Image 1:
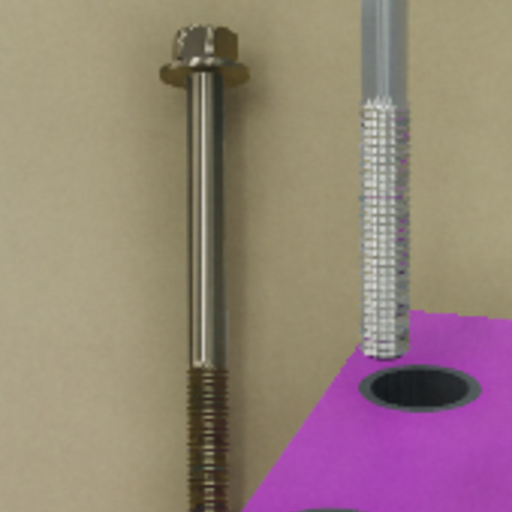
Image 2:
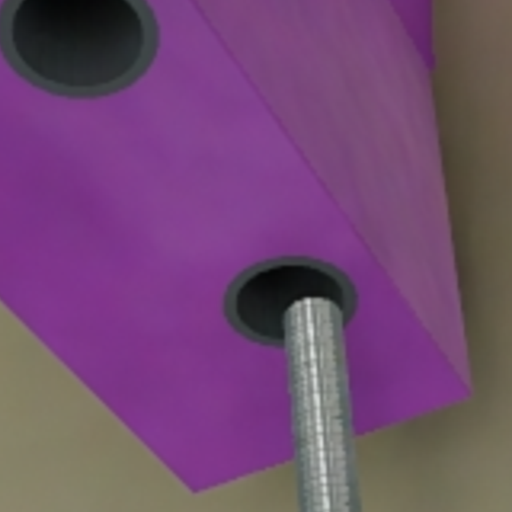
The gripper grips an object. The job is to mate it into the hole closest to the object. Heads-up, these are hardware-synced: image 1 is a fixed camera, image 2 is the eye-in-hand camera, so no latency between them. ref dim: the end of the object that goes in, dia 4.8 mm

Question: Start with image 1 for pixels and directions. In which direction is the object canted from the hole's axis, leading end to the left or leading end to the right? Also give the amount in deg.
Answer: 0°
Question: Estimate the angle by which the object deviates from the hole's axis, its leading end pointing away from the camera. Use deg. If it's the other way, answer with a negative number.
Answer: -1
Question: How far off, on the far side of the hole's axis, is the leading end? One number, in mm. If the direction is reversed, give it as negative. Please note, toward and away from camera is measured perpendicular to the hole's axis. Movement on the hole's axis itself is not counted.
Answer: -1
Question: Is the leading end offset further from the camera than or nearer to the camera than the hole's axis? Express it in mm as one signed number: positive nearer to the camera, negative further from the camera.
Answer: 1
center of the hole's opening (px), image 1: (420, 388)
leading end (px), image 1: (384, 354)
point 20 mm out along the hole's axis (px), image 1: (422, 185)
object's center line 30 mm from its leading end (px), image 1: (384, 38)
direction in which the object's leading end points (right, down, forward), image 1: [0.00, 0.96, 0.30]
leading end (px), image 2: (311, 311)
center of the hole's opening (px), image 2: (290, 303)
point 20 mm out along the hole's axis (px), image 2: (301, 493)
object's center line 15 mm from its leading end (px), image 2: (325, 458)
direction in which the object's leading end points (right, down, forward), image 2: [-0.05, -0.83, 0.55]
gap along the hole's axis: 4 mm
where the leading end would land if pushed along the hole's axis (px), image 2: (309, 276)
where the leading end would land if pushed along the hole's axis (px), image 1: (384, 393)
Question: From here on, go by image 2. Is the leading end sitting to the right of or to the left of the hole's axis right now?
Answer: right
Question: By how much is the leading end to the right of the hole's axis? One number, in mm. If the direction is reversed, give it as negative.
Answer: 2
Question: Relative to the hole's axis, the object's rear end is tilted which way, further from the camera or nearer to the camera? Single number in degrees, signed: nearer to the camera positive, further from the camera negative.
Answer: -1
